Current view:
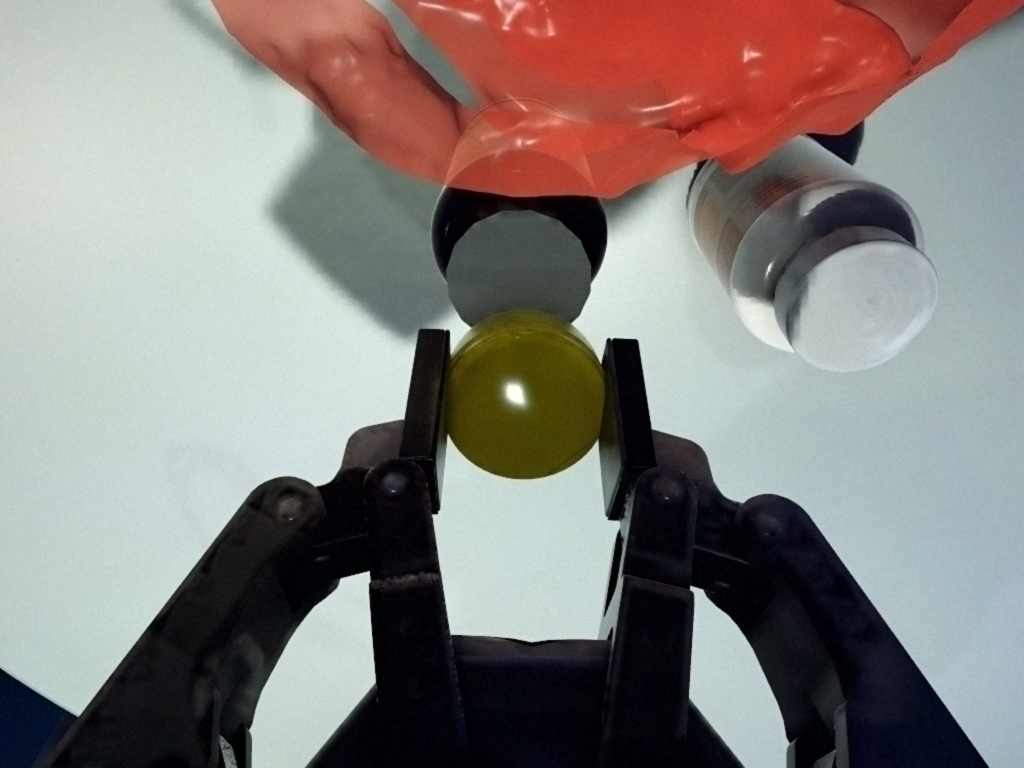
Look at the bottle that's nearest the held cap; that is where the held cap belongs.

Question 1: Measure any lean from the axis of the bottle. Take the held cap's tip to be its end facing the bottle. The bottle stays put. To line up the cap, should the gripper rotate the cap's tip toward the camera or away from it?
Rotate the tip 8° toward the camera.

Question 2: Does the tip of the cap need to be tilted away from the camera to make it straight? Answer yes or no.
no

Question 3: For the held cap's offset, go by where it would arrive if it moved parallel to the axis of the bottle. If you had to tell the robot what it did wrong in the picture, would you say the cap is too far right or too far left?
I'd say it's too far right.

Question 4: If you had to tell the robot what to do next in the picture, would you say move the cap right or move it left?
I'd say move it left.

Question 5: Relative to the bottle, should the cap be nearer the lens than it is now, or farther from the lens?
Nearer
